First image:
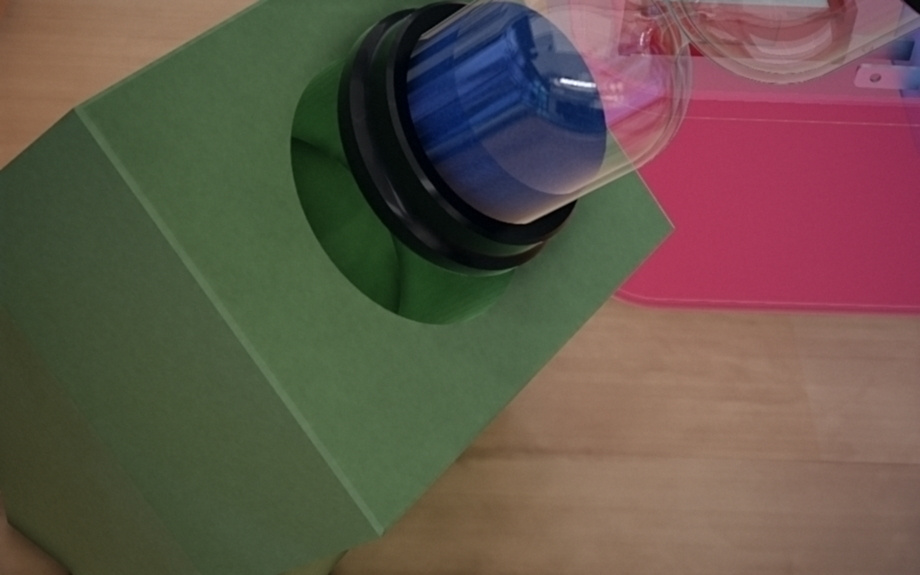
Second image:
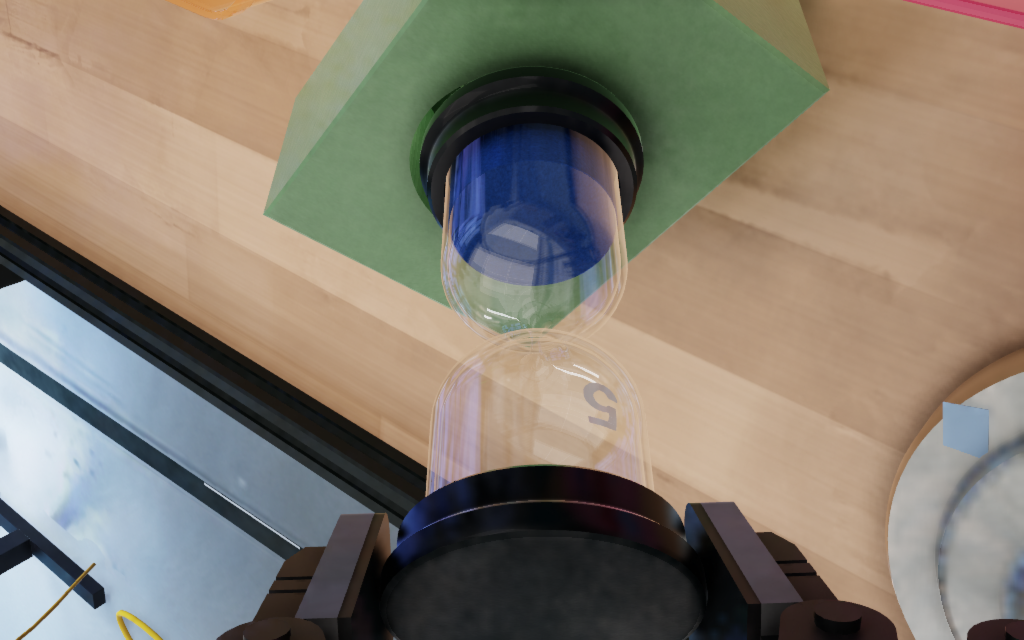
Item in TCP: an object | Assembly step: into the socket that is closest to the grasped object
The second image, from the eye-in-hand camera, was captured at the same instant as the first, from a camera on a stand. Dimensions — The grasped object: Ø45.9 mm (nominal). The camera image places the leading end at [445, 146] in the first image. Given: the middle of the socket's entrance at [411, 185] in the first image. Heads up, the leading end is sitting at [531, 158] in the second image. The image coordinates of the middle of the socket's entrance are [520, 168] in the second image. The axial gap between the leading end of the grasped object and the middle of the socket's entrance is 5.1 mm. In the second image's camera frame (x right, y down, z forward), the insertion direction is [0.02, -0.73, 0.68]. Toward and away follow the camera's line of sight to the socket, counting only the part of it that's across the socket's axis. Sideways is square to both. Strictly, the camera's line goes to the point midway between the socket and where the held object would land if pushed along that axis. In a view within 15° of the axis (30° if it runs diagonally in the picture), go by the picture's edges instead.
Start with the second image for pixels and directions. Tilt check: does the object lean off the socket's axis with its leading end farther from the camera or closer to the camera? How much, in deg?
0°

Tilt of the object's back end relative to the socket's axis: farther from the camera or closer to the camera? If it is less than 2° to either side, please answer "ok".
ok

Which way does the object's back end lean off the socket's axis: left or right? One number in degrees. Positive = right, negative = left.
+1

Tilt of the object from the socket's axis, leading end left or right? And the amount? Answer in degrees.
Left, 1°

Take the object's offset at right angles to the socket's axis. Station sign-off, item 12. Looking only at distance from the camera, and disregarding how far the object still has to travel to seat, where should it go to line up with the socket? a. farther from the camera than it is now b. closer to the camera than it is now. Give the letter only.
a

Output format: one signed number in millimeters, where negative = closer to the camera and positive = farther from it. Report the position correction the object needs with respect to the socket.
6.6
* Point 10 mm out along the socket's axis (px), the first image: [450, 163]
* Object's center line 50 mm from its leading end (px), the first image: [669, 17]
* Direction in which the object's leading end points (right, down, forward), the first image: [-0.65, 0.31, 0.69]
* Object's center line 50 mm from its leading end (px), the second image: [535, 339]
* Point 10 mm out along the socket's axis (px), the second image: [519, 198]
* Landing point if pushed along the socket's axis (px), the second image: [531, 143]
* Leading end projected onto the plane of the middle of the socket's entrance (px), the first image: [426, 158]

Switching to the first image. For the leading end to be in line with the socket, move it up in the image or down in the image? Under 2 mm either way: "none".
Down

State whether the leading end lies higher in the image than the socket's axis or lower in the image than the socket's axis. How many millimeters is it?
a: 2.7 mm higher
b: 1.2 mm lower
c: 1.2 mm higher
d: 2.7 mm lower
a
